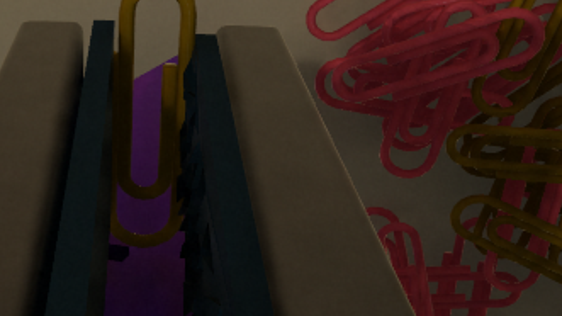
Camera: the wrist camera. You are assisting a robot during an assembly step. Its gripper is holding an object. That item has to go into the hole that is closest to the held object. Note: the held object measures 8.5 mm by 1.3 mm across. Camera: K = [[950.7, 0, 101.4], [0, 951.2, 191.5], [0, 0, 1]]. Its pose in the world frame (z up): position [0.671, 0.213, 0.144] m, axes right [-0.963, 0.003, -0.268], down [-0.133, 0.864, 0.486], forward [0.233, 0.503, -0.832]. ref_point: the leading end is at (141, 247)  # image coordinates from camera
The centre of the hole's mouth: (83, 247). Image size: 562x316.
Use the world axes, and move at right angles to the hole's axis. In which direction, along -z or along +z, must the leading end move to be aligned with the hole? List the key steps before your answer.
Move right ≈ -6.2 mm, along [-0.97, 0.00, -0.26]
Move farther from the camera ≈ 2.8 mm, along [0.26, 0.00, -0.97]
z: -6.2 × -0.26 + 2.8 × -0.97 = -1.1 mm
Final answer: -z

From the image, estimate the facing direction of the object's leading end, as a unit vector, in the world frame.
[0.01, 1.00, -0.02]

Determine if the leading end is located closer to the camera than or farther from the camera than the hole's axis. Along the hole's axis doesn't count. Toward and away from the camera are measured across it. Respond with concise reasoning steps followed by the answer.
Leading end at (141, 247), hole at (83, 247)
Gap along the axis ≈ 1.9 mm
Pushed straight in, it lands at (141, 262)
Its miss has a component of 14.4 px closer to the camera
Scale that way ≈ 5.22 px/mm
Offset = 14.4 / 5.22 = 2.8 mm
Final answer: Closer

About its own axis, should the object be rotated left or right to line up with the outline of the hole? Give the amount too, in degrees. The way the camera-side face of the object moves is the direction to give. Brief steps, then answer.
Across its leading end, its midline runs from (111, 246) to (172, 248)
Matched to the hole, that would run from (112, 242) to (171, 252)
So it's rolled about 11° right
Final answer: 11 degrees left

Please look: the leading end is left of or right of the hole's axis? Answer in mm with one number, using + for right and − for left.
6.2

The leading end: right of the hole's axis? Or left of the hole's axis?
Right

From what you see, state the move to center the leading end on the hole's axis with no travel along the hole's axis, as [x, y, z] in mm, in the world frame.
[6.7, 0.0, -1.1]

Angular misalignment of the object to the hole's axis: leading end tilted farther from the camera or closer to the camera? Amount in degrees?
1 degree farther

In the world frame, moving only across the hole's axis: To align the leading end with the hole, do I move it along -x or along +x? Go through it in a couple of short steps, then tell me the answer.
Move right ≈ -6.2 mm, along [-0.97, 0.00, -0.26]
Move farther from the camera ≈ 2.8 mm, along [0.26, 0.00, -0.97]
x: -6.2 × -0.97 + 2.8 × 0.26 = 6.7 mm
Final answer: +x
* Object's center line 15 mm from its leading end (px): (146, 119)
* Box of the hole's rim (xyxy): [38, 235, 129, 261]
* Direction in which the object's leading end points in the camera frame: [-0.01, 0.85, 0.52]
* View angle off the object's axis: 55 degrees
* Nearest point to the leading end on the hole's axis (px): (83, 233)
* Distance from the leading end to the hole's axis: 6.8 mm
